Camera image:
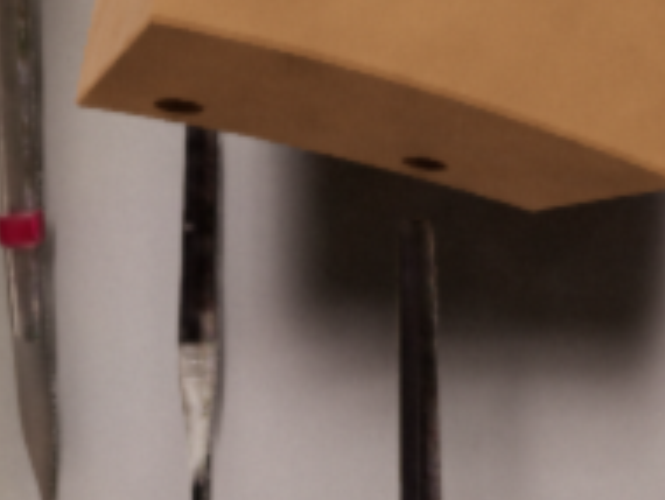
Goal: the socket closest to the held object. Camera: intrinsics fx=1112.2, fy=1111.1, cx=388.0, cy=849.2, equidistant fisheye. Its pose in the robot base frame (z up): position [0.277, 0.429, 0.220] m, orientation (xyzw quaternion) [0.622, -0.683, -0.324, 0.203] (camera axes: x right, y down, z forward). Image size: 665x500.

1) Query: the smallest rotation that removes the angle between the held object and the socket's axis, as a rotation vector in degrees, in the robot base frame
[-7, -12, -9]
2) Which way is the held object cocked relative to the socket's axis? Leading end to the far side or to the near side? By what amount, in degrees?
far side, 14°
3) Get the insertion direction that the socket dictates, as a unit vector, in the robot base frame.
[0.88, -0.22, -0.43]
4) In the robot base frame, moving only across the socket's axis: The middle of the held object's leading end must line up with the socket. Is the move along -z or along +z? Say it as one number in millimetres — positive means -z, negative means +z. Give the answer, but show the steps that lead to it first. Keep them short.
Move right ≈ 0.0 mm, along [-0.28, -0.96, -0.07]
Move to the far side ≈ 2.2 mm, along [-0.39, 0.18, -0.90]
z: 0.0 × -0.07 + 2.2 × -0.9 = -2.0 mm
Final answer: 2.0
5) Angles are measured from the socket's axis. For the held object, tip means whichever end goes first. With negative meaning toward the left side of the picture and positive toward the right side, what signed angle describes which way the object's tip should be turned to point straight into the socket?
+9°
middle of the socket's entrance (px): (424, 163)
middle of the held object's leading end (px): (415, 220)
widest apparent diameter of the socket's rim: 47 px
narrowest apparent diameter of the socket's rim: 12 px
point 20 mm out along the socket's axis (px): (397, 333)
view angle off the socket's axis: 74°
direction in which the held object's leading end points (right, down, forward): [-0.01, -0.99, -0.10]
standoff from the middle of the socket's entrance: 7.3 mm
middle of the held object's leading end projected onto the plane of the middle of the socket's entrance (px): (424, 158)
